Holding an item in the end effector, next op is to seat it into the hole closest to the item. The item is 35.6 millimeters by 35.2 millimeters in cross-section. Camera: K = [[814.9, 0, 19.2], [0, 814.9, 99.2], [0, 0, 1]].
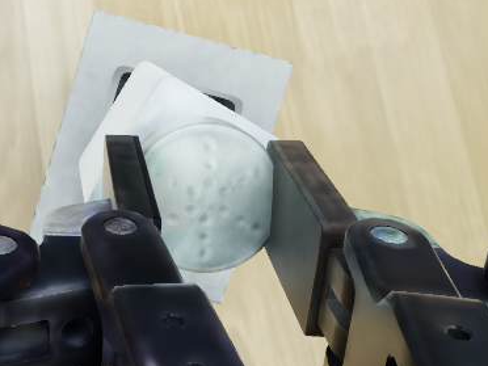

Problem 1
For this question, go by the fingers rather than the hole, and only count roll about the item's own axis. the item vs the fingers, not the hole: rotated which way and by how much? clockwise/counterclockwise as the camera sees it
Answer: clockwise, 29°
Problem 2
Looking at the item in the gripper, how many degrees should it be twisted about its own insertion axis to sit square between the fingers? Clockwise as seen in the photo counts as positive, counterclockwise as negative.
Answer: -29°
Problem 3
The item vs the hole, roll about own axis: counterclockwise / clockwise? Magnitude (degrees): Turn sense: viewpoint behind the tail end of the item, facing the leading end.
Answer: Clockwise, 15°
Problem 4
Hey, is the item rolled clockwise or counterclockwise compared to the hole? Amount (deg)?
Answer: Clockwise, 15°
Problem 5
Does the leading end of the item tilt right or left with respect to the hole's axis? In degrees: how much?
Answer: Left, 8°
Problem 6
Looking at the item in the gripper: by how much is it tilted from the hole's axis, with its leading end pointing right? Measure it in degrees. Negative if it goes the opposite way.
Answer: -8
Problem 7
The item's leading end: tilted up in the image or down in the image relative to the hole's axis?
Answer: Up
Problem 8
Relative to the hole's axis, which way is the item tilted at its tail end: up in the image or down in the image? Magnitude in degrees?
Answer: Down, 8°
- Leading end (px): (162, 144)
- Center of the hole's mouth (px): (161, 143)
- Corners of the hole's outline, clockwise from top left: (116, 63), (245, 99), (208, 226), (80, 186)
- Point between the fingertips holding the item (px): (198, 182)
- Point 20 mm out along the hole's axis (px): (160, 145)
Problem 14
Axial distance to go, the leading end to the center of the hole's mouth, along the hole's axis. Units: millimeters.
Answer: Can't tell exactly from nearly end-on: about 0 to 16 mm. A look from the side would settle it.
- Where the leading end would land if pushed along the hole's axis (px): (163, 143)
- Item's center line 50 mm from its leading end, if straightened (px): (160, 149)
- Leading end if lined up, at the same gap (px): (161, 144)
